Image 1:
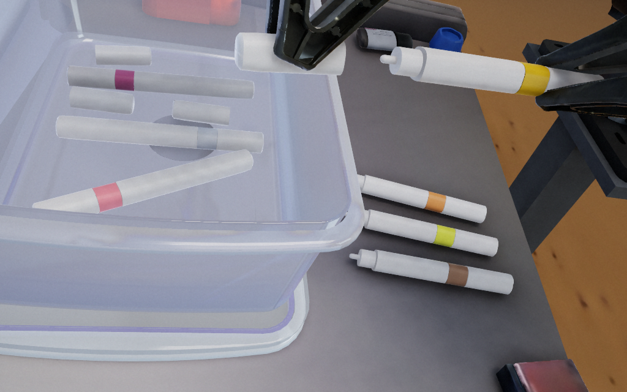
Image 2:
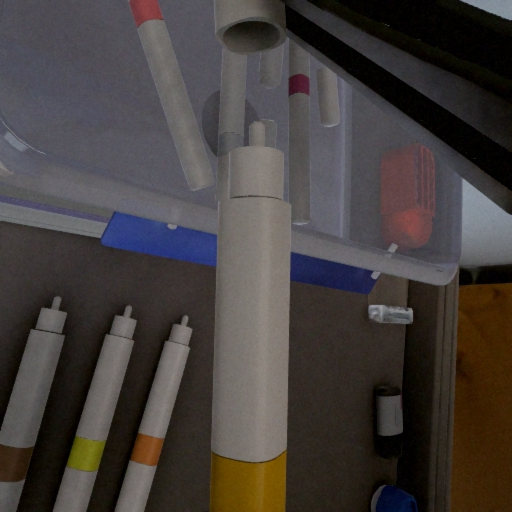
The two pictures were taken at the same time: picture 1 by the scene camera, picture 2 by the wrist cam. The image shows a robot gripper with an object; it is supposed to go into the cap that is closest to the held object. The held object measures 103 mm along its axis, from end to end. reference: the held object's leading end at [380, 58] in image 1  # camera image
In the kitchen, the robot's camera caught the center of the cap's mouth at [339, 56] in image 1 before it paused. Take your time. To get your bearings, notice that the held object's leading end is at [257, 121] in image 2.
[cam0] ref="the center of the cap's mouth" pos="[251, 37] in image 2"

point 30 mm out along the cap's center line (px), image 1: [412, 60]
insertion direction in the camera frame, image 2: [-0.05, -1.00, 0.06]
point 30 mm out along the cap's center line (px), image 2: [260, 192]
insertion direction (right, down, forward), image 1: [-0.95, 0.03, -0.32]
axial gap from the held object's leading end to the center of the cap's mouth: 1.7 cm
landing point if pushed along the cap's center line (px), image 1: [339, 56]
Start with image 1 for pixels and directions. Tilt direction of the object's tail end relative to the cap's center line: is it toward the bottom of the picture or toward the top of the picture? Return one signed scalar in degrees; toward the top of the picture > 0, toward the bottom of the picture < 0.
-4
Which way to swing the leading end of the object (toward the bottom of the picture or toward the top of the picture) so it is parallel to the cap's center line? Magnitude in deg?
4° down
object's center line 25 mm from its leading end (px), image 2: [254, 253]
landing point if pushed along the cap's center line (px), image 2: [252, 36]
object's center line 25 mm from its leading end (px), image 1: [438, 66]
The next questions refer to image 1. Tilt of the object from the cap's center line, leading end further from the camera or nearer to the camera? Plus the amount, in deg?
1° further
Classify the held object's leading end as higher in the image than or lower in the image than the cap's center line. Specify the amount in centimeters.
0.0 cm
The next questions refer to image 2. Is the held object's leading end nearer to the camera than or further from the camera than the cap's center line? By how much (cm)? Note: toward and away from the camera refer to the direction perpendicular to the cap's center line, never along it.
0.0 cm
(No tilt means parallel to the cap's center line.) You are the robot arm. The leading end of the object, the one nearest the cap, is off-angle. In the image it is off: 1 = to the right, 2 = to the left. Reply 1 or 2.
1
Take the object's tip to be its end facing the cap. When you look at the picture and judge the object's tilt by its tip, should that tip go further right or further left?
The tip should go further left.
